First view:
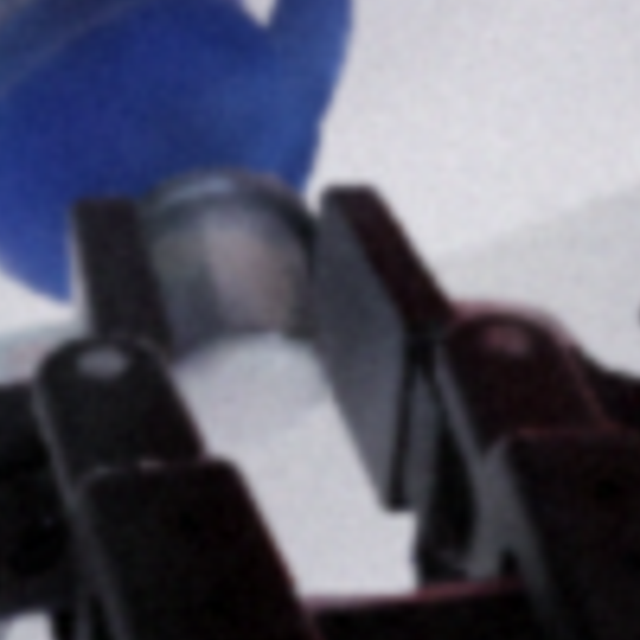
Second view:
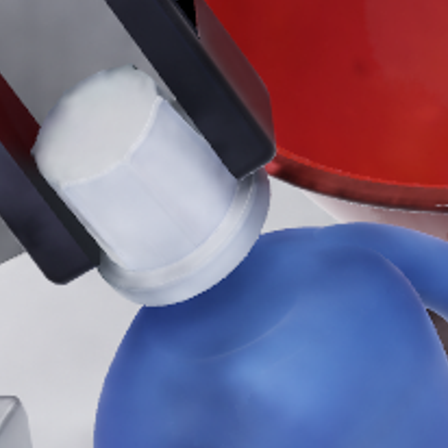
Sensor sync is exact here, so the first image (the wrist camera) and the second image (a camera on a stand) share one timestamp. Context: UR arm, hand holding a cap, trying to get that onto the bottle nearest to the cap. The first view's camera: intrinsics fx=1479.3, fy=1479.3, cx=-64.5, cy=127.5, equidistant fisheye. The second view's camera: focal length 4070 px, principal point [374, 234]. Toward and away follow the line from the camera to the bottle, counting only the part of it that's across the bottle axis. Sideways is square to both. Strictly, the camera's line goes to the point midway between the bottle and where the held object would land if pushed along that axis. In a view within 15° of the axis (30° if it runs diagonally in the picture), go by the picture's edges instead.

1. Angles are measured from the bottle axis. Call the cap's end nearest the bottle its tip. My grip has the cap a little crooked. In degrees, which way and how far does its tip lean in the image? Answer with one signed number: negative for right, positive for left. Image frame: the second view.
-14°
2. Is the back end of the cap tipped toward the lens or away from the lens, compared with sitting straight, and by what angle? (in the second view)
Toward the lens, 7°
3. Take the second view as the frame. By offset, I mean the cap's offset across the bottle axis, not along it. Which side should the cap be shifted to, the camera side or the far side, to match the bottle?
The camera side, 2.3 mm.
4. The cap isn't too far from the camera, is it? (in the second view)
Yes, it is.
